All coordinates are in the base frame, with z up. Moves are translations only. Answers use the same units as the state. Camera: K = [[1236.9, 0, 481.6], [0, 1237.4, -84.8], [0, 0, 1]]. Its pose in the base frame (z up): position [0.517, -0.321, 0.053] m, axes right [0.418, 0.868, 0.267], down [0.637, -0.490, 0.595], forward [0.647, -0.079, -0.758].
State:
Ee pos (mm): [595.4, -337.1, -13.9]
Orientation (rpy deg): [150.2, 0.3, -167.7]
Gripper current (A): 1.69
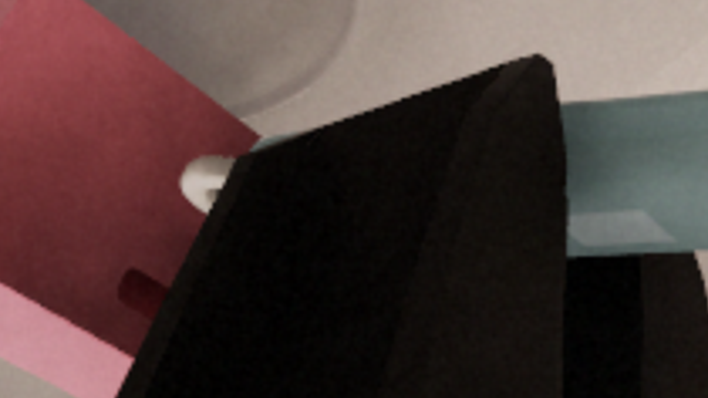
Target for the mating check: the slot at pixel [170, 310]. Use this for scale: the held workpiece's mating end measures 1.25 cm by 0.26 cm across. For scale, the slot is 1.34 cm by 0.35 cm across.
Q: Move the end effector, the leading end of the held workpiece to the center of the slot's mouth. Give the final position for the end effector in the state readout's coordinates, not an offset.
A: [600.7, -345.0, -7.9]
